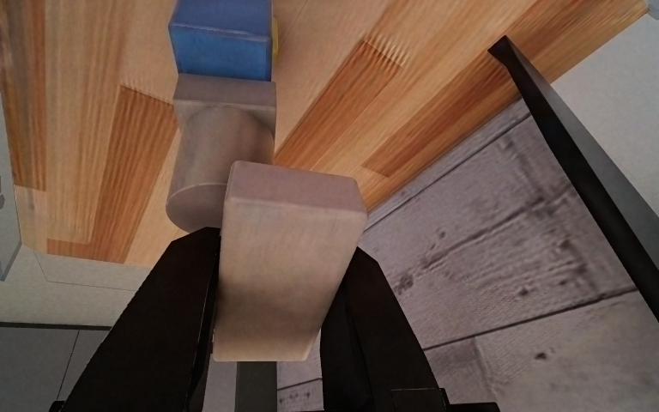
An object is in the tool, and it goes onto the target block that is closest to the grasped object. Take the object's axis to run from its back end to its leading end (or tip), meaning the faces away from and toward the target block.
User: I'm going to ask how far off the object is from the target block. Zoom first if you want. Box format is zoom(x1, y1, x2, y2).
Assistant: zoom(80, 62, 430, 412)
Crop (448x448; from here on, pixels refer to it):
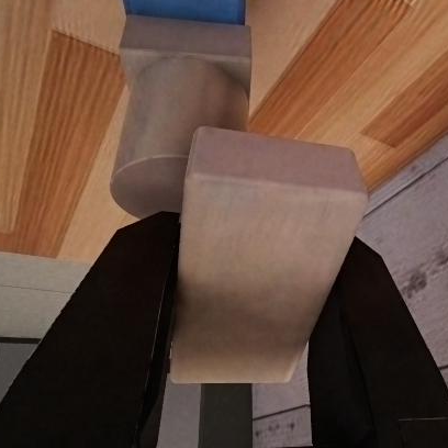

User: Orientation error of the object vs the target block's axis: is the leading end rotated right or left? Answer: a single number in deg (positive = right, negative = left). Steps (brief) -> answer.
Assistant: Leading end at [252, 249]
10 mm back along its center line: [252, 286]
If it were straight, that would be at [253, 293]
The difference has a component of 1.8 px left
At about 4.88 px/mm, that's 1.8 / 4.88 = 0.4 mm
Its back end leans asin(0.4 / 10) = 2° that way, so its leading end points right
=> 2

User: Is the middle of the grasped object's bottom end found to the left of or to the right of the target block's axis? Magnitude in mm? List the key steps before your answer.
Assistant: Leading end at [252, 249], target block at [182, 197]
Gap along the axis ≈ 10.7 mm
Pushed straight on, it lands at [251, 208]
Its miss has a component of 69.4 px right
Scale that way ≈ 4.49 px/mm
Offset = 69.4 / 4.49 = 15.5 mm
=> 15.5 mm right

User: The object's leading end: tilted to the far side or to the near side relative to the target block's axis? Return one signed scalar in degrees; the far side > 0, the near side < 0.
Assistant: 16

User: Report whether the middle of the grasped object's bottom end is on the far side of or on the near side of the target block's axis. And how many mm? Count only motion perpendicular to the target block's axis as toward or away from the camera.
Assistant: 4.0 mm to the far side

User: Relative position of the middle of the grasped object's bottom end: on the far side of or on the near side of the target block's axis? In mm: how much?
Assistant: 4.0 mm to the far side
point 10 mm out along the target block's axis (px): [178, 238]
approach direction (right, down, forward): [-0.11, -0.82, 0.56]
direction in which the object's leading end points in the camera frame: [-0.13, -0.63, 0.77]
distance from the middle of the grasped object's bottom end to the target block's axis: 16.0 mm
